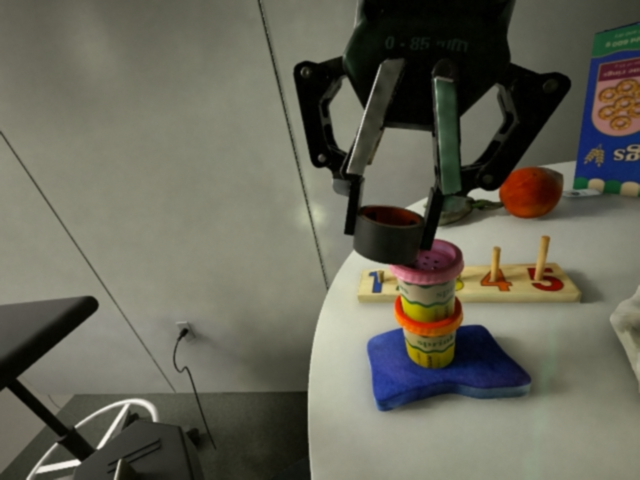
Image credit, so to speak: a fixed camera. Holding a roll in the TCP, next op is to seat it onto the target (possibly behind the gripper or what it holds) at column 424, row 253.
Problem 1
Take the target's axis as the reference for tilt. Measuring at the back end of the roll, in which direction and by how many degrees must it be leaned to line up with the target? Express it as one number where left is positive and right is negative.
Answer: +14.9°

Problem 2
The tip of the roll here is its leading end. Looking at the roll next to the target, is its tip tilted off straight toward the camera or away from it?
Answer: Its tip is tilted off toward the camera.

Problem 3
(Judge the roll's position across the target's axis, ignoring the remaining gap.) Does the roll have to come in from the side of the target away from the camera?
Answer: No

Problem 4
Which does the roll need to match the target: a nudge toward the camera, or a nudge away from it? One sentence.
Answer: It needs a nudge away from the camera.

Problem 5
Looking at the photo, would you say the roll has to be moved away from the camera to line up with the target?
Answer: Yes

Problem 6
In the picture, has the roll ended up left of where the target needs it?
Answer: Yes

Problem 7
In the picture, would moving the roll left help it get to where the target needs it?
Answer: No

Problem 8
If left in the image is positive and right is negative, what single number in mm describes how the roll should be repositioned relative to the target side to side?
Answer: -27 mm
